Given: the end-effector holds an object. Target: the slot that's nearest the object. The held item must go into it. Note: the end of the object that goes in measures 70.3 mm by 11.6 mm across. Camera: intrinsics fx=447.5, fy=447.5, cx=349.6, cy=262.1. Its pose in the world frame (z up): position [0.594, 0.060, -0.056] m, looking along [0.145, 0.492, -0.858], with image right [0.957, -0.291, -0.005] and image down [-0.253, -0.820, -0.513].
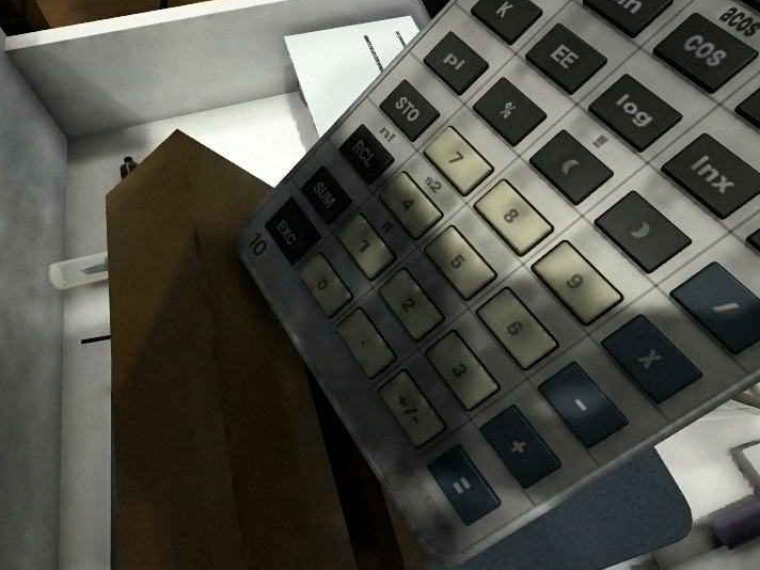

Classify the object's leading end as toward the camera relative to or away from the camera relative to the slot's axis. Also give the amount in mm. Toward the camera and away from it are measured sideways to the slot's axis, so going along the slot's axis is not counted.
toward, 11.1 mm

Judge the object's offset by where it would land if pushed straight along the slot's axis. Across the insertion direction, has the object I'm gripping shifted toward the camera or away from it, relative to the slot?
It has shifted toward the camera.

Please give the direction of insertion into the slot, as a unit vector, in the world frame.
[-0.83, 0.00, -0.56]

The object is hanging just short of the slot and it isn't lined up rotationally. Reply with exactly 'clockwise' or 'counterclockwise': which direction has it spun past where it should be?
counterclockwise

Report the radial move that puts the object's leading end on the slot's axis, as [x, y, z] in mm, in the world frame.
[6.2, 2.0, -9.2]

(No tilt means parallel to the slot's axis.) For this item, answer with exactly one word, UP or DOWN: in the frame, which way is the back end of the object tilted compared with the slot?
UP

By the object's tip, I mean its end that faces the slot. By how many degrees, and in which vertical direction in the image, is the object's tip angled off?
11° down

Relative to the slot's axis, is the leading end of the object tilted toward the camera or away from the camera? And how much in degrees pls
toward, 2 degrees

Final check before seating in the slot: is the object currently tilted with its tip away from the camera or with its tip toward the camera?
It is tilted with its tip 2° toward the camera.
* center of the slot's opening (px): [331, 386]
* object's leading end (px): [329, 377]
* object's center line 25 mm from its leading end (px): [428, 292]
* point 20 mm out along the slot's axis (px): [408, 346]
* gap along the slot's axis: 7.3 mm
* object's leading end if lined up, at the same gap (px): [357, 372]
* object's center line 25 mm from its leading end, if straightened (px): [444, 317]
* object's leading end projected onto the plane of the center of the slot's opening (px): [301, 392]
